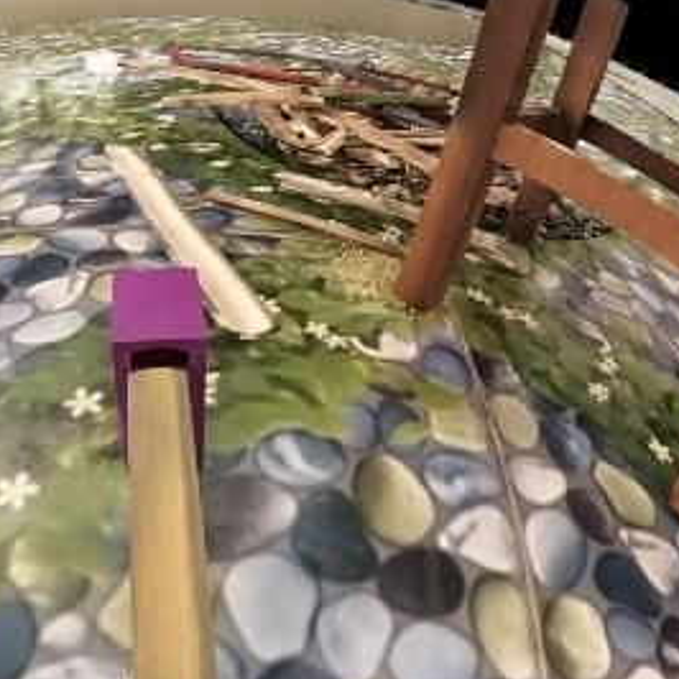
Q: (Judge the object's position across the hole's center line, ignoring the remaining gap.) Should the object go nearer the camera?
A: No
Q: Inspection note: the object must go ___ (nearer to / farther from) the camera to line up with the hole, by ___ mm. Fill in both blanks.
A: Farther from, 3.8 mm
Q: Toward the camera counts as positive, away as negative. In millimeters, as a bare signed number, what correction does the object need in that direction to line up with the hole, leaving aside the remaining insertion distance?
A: -3.8
